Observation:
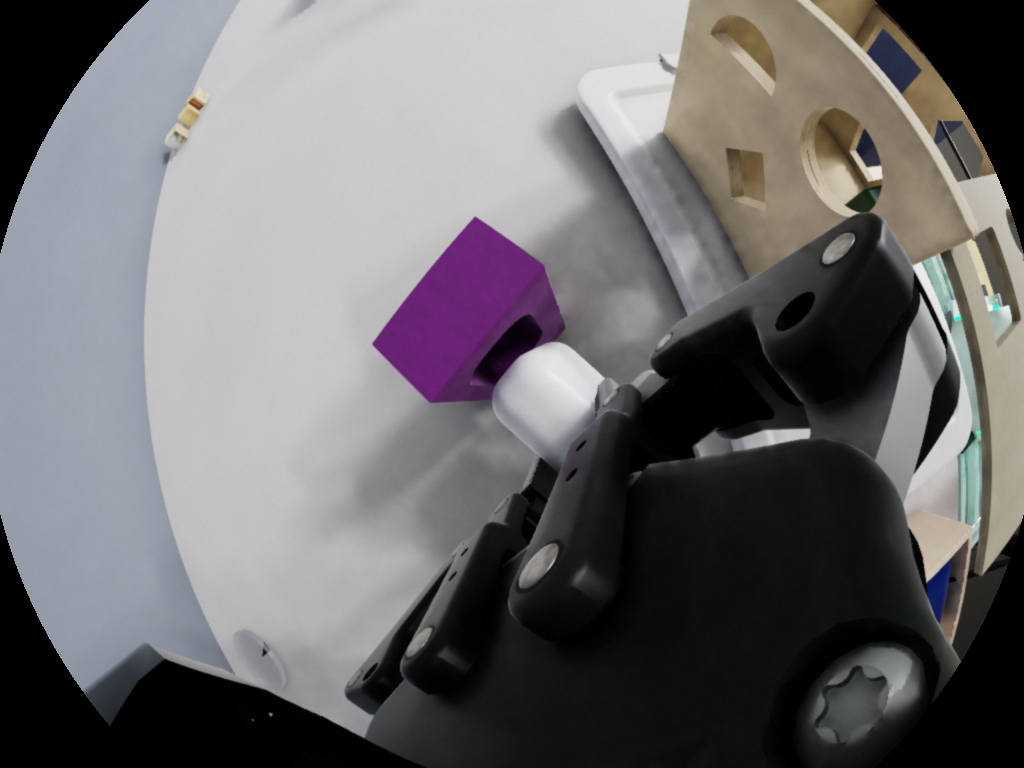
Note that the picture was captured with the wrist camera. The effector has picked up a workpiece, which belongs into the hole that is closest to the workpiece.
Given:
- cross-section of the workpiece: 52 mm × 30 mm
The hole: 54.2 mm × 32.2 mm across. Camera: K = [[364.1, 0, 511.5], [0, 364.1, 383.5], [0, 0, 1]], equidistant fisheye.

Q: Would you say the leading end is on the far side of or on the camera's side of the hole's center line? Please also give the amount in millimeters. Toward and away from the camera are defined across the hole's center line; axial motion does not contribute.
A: camera's side, 2.4 mm

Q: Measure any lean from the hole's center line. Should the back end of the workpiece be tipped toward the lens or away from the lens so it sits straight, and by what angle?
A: Toward the lens, 5°

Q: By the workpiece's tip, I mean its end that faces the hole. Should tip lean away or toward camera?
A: away

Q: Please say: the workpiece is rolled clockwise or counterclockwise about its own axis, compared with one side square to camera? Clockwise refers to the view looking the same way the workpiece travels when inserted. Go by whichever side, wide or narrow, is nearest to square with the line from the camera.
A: counterclockwise

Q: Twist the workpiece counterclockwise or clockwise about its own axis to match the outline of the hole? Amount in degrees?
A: clockwise, 13 degrees

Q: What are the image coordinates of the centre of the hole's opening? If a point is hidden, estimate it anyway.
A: (510,355)

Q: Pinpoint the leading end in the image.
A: (519,363)

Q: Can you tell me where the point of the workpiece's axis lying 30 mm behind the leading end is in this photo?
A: (577,415)

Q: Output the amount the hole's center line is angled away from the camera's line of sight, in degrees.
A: 77 degrees

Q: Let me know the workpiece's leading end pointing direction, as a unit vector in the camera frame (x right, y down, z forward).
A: [-0.74, -0.67, 0.08]

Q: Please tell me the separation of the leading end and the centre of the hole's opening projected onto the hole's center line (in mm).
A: 5.1 mm

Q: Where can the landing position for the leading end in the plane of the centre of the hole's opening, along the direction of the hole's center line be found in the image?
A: (509,354)
